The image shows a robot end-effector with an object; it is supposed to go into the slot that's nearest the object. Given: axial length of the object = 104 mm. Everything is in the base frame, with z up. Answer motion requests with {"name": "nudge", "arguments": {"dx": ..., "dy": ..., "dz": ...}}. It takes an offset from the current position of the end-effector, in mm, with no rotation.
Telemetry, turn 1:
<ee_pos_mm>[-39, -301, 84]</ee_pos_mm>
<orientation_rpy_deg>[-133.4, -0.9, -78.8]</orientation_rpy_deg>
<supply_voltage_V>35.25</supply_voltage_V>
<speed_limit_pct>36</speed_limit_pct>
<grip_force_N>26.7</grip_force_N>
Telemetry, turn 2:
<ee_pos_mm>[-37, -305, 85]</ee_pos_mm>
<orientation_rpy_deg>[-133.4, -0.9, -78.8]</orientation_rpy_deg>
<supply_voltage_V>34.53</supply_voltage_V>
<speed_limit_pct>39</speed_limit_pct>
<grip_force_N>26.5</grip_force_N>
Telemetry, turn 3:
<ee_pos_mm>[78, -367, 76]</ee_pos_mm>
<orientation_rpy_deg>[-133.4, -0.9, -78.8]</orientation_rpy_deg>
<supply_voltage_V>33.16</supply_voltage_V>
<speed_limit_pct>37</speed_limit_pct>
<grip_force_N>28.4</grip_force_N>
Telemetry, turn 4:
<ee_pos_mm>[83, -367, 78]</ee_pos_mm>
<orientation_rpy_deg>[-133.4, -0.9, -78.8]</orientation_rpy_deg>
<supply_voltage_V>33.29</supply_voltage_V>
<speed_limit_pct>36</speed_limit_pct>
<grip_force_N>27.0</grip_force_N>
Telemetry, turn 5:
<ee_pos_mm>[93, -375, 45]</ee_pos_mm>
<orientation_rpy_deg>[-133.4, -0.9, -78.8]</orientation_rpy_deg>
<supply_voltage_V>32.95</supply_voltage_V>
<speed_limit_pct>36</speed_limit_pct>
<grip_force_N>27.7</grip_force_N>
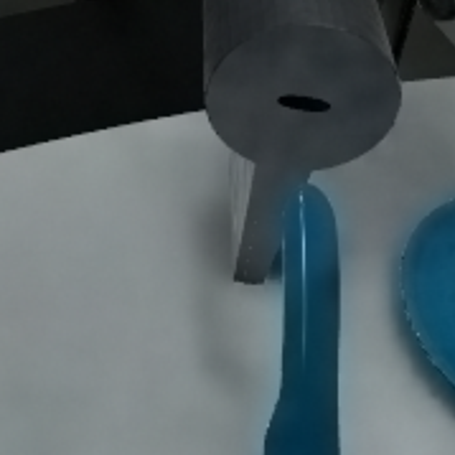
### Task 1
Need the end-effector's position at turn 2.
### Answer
[-37, -305, 85]
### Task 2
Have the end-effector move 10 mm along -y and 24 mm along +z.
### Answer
{"name": "nudge", "arguments": {"dx": 0, "dy": -10, "dz": 24}}
